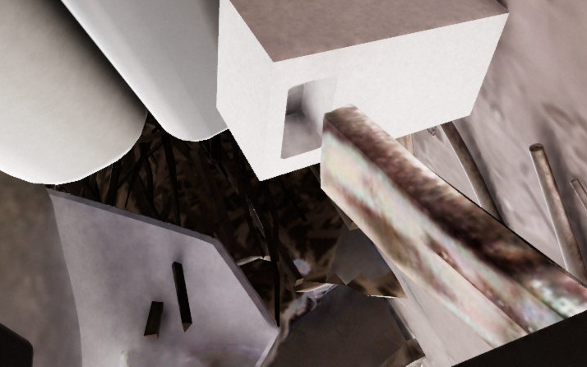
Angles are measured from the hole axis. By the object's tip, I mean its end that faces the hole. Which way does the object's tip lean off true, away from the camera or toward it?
Away

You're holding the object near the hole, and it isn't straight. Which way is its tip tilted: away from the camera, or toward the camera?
away

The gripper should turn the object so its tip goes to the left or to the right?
So the tip goes to the right.

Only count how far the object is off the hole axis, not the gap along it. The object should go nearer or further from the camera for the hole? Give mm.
Further, 9.8 mm.

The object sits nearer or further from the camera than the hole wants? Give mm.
Nearer, 9.8 mm.

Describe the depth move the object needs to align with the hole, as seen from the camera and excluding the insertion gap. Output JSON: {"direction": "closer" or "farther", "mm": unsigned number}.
{"direction": "farther", "mm": 9.8}
